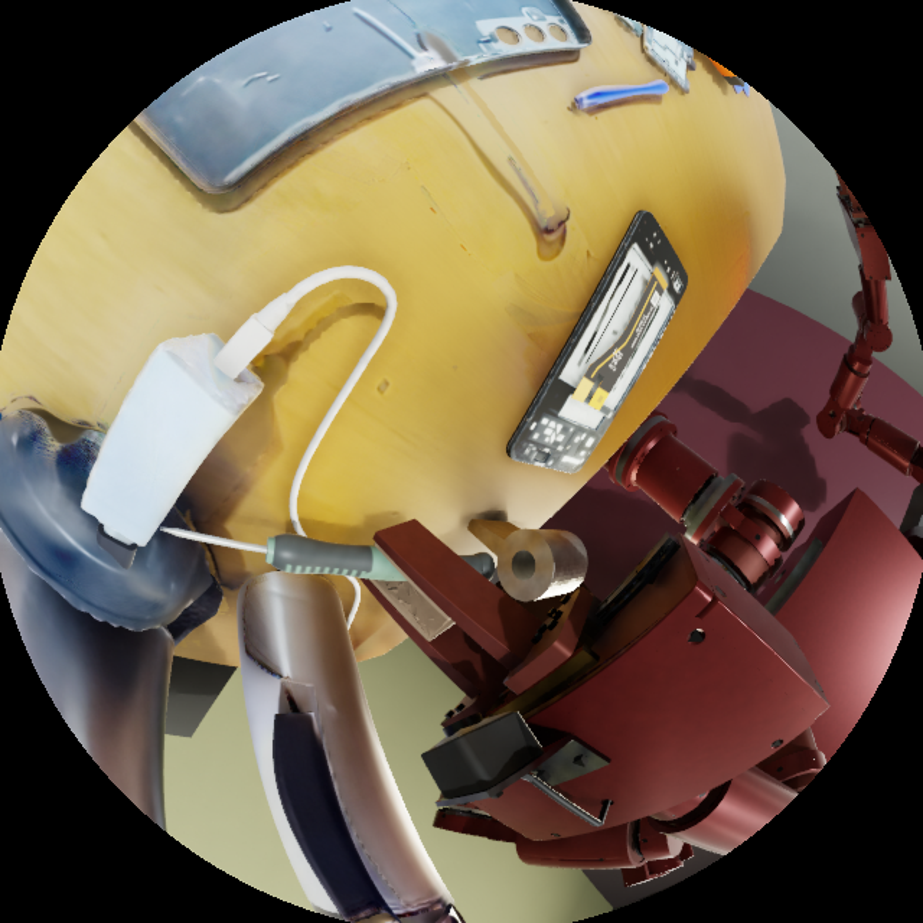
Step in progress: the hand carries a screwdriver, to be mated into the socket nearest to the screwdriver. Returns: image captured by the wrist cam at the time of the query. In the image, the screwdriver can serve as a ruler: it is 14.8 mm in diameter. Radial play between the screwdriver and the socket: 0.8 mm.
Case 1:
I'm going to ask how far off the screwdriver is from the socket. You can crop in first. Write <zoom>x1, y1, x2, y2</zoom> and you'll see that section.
<zoom>450, 500, 600, 650</zoom>
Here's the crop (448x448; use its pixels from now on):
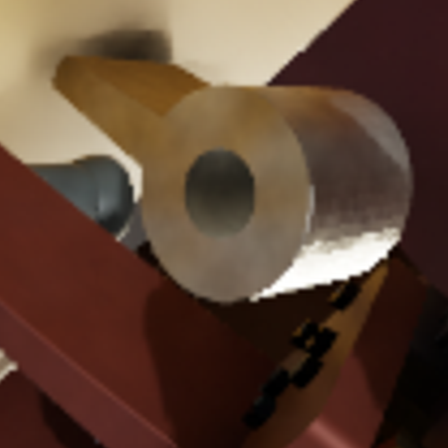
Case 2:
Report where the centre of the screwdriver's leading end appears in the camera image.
(111, 200)
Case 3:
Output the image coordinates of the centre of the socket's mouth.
(218, 193)
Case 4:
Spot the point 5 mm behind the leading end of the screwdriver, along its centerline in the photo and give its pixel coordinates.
(87, 200)
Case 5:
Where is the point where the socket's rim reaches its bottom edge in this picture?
(221, 239)
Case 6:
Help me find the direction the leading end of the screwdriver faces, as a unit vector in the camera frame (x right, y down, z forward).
[0.78, 0.22, 0.58]
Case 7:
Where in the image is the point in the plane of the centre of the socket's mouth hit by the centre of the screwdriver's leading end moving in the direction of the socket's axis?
(217, 194)
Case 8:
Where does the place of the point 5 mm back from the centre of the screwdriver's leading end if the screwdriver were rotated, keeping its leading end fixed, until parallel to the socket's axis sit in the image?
(88, 201)
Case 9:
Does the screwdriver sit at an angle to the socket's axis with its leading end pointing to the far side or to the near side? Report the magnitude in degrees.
2 deg to the near side
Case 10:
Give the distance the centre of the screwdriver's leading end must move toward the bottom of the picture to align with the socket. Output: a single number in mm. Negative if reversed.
0.0
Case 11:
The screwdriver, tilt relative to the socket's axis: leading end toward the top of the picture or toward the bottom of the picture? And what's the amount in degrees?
3 deg down
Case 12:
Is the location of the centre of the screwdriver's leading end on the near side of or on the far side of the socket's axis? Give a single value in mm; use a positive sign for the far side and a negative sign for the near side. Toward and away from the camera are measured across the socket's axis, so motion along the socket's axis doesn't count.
0.2
